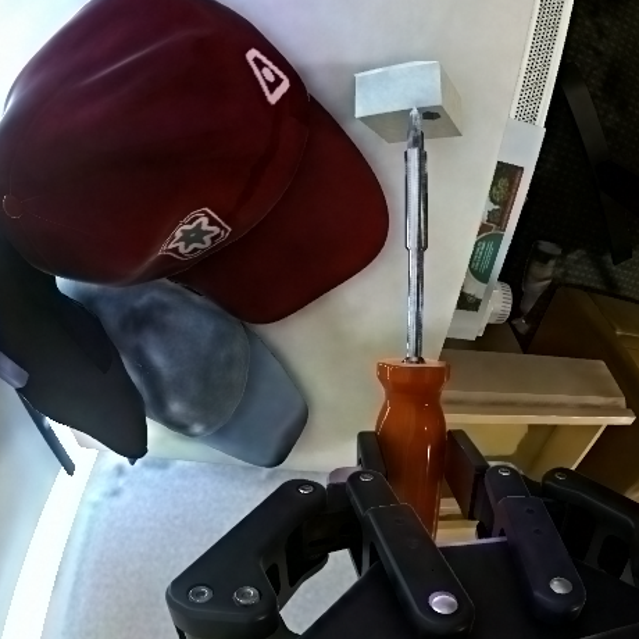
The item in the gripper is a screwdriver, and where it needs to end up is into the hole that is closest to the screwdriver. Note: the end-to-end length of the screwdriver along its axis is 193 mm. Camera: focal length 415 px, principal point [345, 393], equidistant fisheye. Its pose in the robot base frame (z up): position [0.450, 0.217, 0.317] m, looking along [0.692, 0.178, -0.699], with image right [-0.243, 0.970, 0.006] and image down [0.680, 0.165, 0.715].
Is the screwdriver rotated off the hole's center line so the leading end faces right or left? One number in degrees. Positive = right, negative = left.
-1
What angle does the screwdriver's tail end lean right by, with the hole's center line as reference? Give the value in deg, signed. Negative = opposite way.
1
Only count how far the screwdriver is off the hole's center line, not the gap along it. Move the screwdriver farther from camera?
Yes
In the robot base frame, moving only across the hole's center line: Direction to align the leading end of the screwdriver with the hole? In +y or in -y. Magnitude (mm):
+y, 12.7 mm
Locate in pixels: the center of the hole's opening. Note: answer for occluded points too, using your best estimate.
[430, 115]
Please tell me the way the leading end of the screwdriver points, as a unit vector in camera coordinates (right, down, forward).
[0.01, -0.98, -0.21]
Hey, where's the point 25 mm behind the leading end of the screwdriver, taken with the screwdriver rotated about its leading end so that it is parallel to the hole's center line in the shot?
[415, 159]
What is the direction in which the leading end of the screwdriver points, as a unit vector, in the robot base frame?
[-0.81, -0.19, -0.55]
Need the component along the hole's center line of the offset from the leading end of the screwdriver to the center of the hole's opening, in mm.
5.8 mm
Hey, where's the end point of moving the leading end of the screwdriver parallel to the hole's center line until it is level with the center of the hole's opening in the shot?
[414, 95]
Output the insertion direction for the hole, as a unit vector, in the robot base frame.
[-0.82, -0.18, -0.55]
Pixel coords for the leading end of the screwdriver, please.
[414, 106]
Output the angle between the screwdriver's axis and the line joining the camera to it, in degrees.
62°
